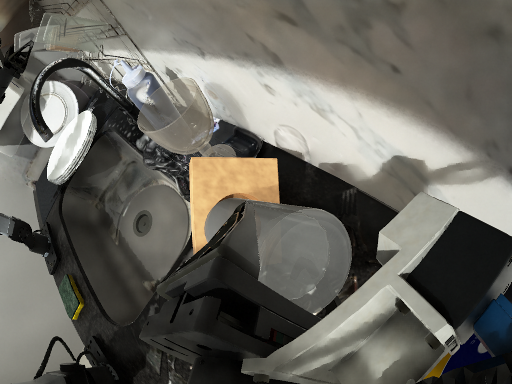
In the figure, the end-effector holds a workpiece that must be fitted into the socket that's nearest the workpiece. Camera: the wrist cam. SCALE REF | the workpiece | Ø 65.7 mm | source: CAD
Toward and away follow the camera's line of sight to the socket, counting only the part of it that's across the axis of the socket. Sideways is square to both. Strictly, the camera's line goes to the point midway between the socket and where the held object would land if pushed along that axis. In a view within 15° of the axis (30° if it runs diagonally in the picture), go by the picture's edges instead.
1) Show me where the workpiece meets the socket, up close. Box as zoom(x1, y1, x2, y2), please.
zoom(150, 130, 350, 330)
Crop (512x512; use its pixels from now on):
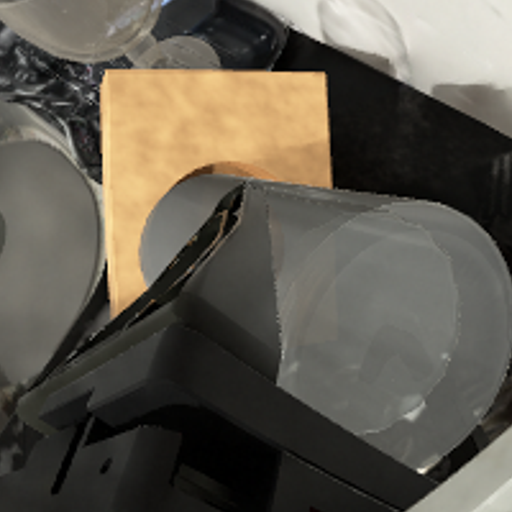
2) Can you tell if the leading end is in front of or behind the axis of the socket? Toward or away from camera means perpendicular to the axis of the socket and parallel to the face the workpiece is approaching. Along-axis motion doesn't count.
in front
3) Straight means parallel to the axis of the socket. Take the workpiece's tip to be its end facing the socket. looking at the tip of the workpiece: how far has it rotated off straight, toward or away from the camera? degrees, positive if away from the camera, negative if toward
-3°
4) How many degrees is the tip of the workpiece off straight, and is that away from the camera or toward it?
3°, toward the camera
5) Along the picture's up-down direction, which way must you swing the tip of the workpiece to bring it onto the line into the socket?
Downward
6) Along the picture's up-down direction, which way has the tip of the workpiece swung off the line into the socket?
Upward
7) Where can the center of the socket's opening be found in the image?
(231, 244)
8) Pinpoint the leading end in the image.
(216, 251)
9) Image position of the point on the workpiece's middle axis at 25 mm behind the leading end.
(234, 261)
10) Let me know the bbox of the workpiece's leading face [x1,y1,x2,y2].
[138, 173, 287, 326]
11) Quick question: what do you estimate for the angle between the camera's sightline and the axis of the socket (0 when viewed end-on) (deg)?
16
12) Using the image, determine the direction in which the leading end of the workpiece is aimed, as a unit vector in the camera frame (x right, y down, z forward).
[-0.37, 0.00, 0.93]
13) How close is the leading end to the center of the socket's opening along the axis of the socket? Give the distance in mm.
Unclear from this far: roughly 0 to 12 mm. A closer look would settle it.
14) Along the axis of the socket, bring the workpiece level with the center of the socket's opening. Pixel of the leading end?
(213, 250)
